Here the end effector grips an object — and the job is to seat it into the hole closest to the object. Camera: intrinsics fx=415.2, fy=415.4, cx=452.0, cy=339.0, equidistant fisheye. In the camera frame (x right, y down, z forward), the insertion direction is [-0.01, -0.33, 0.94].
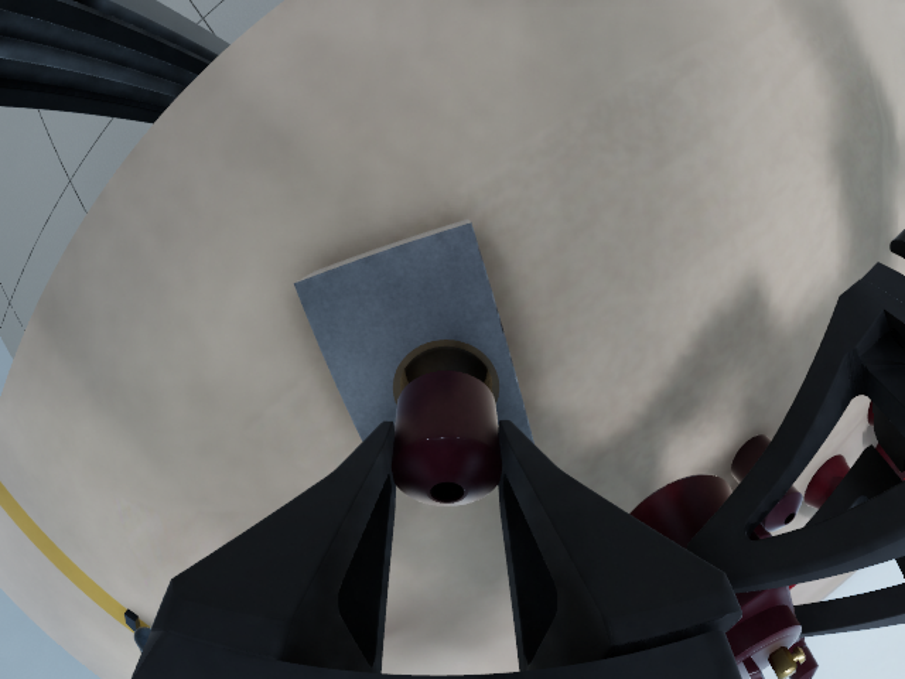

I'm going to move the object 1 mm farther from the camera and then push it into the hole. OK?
No. Tilt the object's back end 13° closer to the camera, pivoting on its leading end. Then make that move, and push it straight in.
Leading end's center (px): (446, 409)
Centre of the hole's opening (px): (446, 390)
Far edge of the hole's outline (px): (446, 430)
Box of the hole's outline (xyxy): [399, 346, 492, 430]
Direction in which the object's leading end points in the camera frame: [-0.02, -0.53, 0.85]
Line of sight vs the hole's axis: 26°
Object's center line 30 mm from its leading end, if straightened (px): (446, 467)
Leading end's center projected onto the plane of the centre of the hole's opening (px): (446, 388)
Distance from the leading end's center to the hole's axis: 1 mm
